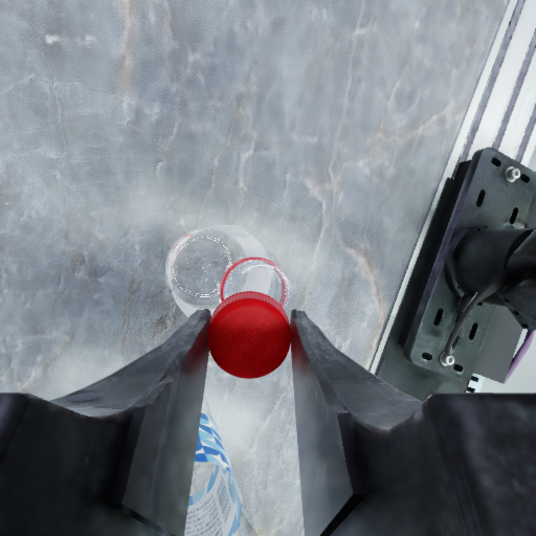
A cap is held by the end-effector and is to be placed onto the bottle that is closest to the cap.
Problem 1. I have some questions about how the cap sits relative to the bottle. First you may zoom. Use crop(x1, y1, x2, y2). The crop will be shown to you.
crop(60, 190, 300, 430)
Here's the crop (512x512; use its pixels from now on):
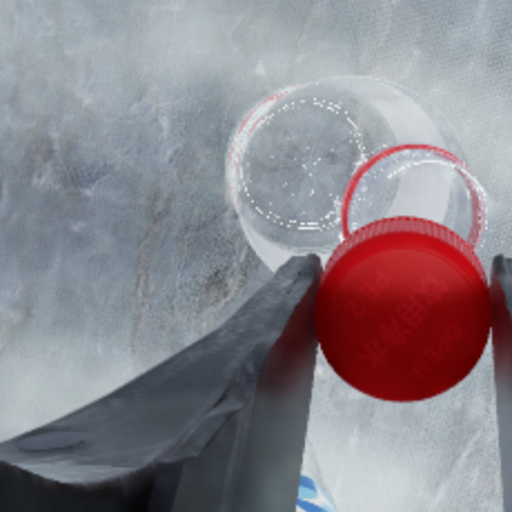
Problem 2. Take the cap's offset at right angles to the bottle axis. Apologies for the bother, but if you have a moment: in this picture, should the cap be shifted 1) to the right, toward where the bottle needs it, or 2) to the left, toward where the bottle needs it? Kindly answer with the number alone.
1
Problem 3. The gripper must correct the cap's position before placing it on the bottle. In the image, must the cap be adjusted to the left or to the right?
To the right
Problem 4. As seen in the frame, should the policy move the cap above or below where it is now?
Above
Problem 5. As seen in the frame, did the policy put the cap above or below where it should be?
Below
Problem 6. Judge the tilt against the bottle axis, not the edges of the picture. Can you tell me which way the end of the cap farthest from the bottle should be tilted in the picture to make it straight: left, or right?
Right
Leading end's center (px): (403, 299)
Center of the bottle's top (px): (430, 224)
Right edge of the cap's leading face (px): (489, 300)
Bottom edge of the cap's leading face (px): (404, 381)
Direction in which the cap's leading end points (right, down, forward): [-0.04, -0.15, 0.99]
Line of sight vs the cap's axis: 17°
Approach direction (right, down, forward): [-0.28, -0.07, 0.96]
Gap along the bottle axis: 11.2 mm
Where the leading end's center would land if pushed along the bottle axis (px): (389, 286)
